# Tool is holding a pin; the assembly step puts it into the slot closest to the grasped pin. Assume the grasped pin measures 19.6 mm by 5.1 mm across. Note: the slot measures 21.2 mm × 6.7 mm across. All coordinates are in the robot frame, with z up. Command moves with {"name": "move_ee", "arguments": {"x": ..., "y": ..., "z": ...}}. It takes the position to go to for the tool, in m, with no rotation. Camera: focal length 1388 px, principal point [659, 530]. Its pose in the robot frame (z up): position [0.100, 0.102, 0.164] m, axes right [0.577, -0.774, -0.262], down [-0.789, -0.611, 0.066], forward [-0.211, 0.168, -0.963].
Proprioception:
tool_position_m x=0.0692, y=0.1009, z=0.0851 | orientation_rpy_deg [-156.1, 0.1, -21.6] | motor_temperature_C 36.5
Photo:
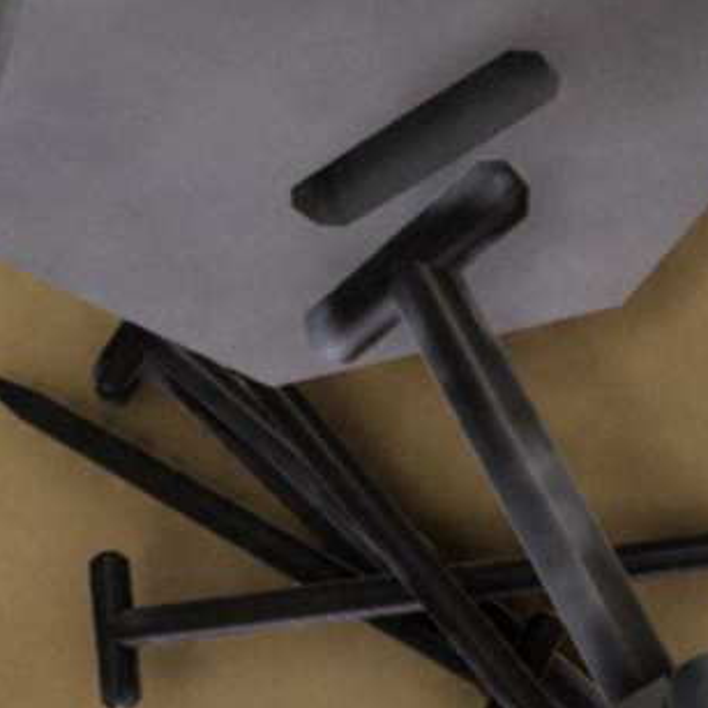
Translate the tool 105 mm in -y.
{"name": "move_ee", "arguments": {"x": 0.0692, "y": -0.0041, "z": 0.0851}}

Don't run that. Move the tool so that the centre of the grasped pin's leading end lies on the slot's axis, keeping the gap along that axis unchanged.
{"name": "move_ee", "arguments": {"x": 0.0719, "y": 0.0991, "z": 0.0840}}
